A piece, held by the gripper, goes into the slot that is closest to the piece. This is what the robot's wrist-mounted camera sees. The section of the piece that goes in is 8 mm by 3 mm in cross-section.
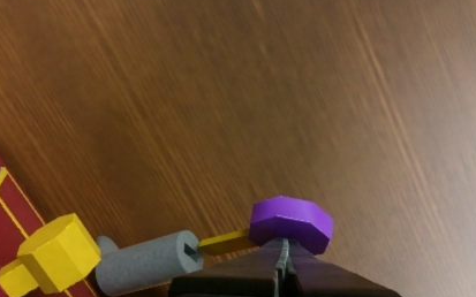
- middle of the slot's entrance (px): [191, 252]
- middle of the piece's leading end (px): [202, 249]
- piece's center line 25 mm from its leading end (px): [253, 237]
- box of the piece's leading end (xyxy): [195, 243, 209, 256]
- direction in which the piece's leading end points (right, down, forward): [-0.72, 0.26, 0.65]
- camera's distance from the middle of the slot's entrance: 20.5 cm
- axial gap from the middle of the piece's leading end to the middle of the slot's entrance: 1.9 mm
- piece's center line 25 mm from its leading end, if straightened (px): [261, 233]
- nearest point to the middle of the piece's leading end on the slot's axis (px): [195, 251]
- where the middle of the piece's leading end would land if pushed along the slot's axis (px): [198, 250]
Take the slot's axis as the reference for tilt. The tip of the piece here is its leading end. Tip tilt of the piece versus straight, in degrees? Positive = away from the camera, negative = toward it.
+14.3°
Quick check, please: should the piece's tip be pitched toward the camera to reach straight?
Yes
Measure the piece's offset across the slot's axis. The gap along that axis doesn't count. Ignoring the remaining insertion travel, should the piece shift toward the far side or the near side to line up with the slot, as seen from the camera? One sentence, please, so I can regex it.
It should shift toward the near side.
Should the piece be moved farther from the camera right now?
No
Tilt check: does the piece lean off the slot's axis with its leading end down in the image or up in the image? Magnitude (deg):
1.2° up
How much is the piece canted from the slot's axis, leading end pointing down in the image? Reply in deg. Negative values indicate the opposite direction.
-1.2
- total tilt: 14.3°
